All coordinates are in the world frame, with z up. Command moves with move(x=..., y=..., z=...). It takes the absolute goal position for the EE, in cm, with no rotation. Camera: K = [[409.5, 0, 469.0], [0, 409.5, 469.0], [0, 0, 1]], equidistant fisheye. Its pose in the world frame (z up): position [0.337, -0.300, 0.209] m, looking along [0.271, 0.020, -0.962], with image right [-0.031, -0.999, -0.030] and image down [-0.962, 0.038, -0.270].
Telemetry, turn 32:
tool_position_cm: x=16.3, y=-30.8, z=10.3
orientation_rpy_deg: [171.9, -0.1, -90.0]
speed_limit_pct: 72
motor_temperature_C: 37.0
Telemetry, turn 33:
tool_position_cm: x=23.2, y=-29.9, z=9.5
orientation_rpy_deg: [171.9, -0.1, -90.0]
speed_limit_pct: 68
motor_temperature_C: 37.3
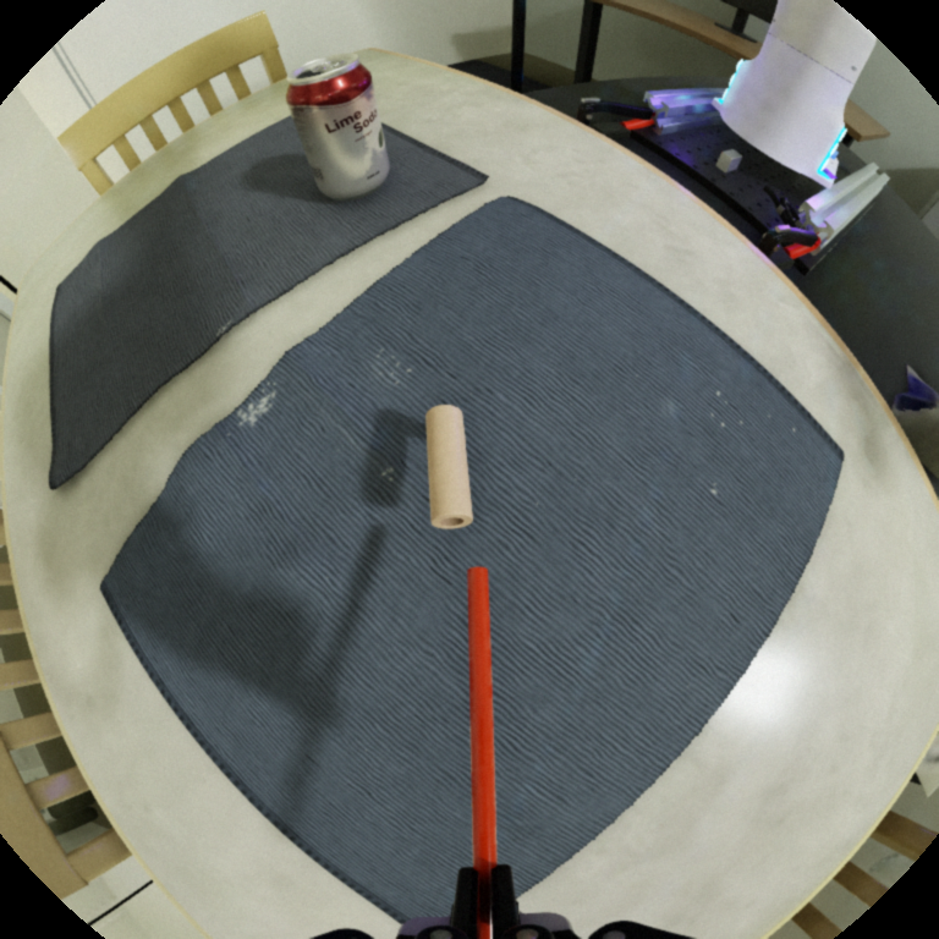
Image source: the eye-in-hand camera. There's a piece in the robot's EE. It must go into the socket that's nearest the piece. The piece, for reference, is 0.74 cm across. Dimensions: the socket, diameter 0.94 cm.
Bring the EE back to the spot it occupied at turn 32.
move(x=16.3, y=-30.8, z=10.3)

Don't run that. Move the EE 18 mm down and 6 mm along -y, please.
move(x=23.2, y=-30.5, z=7.7)
